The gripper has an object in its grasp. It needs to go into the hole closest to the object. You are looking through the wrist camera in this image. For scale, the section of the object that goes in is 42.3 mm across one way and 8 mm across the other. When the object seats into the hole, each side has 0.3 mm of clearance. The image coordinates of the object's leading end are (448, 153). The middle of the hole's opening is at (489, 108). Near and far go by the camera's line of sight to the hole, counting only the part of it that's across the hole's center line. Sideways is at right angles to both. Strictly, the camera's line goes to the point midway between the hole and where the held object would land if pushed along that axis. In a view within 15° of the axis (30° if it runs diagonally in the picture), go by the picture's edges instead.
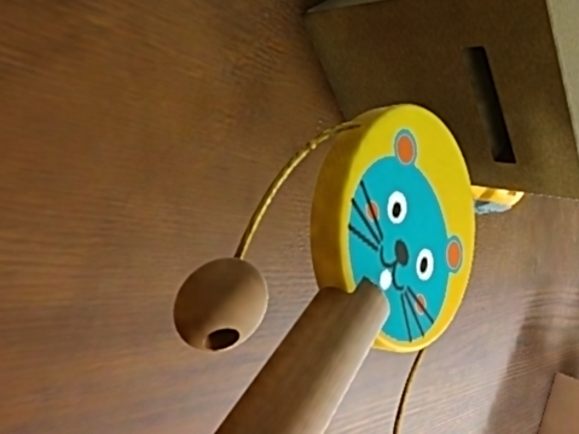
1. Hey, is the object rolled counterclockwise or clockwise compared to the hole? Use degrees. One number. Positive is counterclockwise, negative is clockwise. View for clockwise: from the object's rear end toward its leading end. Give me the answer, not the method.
5

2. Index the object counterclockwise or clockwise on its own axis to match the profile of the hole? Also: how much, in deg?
Clockwise, 5 deg

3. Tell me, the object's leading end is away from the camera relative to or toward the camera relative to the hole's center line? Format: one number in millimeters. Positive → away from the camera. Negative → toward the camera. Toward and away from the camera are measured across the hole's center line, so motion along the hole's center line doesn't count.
-3.3

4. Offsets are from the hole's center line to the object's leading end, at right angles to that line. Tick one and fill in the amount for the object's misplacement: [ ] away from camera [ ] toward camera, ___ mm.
Toward camera, 3.3 mm

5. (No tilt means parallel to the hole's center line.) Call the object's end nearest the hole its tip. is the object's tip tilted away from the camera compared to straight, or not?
yes

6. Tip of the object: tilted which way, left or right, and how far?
5° to the left

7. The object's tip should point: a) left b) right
b

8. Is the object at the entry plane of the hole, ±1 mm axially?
No
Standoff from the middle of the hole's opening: 27.9 mm
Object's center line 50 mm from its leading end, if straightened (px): (319, 306)
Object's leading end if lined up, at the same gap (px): (445, 160)
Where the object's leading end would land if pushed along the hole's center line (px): (492, 101)
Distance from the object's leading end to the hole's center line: 3.3 mm
